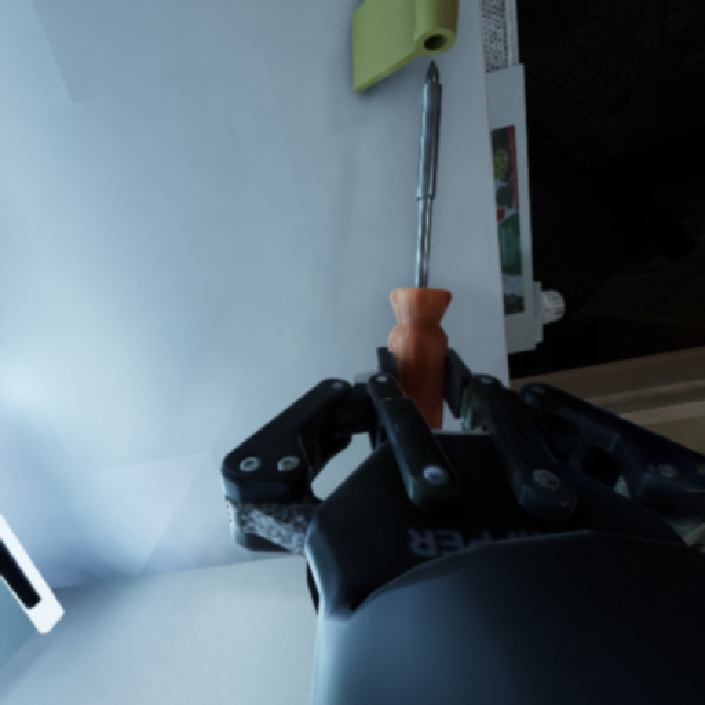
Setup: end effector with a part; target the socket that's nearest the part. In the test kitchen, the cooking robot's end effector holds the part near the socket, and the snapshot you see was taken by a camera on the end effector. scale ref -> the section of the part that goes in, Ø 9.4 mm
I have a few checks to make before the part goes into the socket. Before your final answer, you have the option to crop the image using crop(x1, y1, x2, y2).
crop(350, 0, 500, 150)
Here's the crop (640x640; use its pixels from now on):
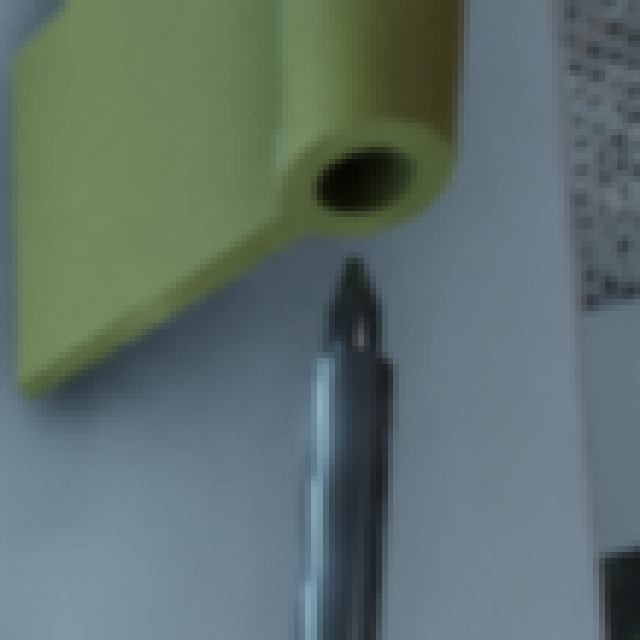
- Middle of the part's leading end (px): (355, 259)
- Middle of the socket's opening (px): (364, 182)
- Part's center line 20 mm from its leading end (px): (344, 468)
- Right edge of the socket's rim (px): (415, 173)
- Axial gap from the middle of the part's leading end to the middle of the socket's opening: 6.4 mm
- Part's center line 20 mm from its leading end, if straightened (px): (344, 481)
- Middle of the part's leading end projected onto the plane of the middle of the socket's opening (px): (359, 185)
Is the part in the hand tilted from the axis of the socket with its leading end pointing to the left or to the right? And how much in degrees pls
0°
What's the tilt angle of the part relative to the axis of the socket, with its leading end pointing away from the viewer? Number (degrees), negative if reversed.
7
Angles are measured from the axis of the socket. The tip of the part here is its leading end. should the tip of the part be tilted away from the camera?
no
